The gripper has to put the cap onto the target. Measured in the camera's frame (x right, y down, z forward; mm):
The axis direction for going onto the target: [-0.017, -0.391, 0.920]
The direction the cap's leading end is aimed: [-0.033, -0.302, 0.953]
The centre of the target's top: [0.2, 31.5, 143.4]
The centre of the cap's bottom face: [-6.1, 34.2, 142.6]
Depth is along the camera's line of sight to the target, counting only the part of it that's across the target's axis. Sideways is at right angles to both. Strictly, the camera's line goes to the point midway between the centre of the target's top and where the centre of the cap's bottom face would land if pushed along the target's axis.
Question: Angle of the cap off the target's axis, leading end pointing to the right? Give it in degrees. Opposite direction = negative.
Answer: -1

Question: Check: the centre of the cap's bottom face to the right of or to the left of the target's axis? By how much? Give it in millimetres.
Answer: 6.3 mm left

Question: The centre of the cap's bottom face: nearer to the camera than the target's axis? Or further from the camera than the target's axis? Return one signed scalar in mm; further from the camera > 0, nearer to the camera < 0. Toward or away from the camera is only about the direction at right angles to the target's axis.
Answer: +2.3

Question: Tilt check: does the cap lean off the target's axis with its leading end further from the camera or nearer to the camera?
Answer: Further
